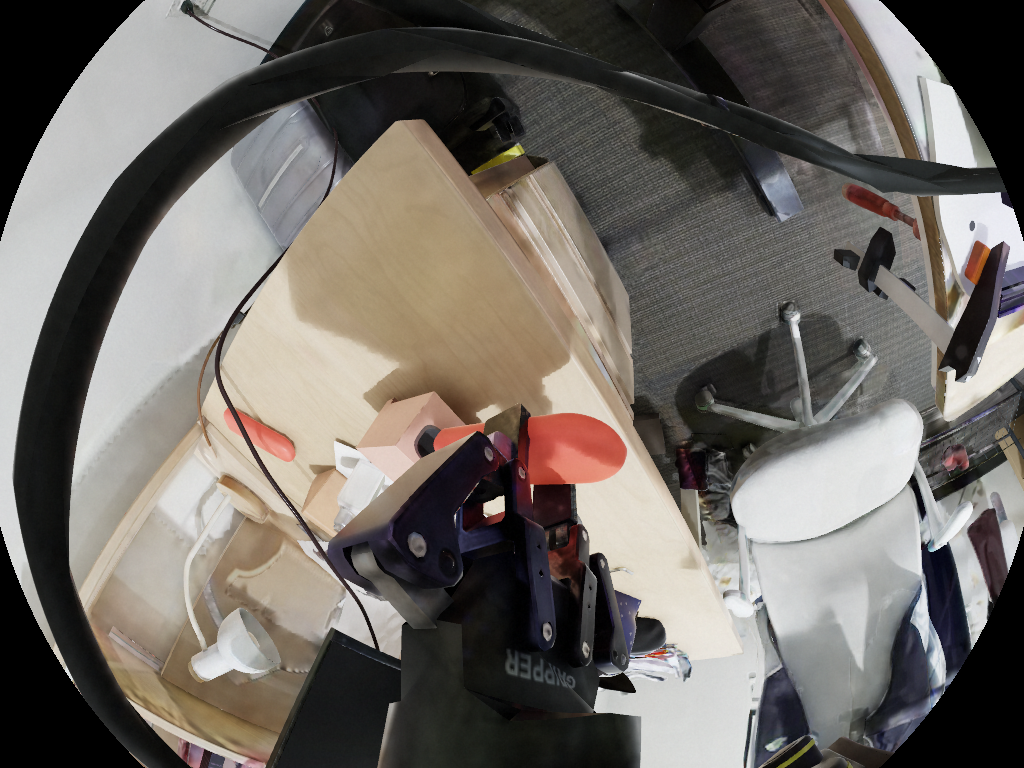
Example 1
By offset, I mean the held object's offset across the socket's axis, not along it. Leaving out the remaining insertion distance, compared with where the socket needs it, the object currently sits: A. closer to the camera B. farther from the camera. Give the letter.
B
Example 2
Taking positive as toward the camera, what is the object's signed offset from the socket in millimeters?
-1.8 mm
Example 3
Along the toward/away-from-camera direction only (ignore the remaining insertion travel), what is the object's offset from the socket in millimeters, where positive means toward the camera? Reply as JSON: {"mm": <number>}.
{"mm": -1.8}
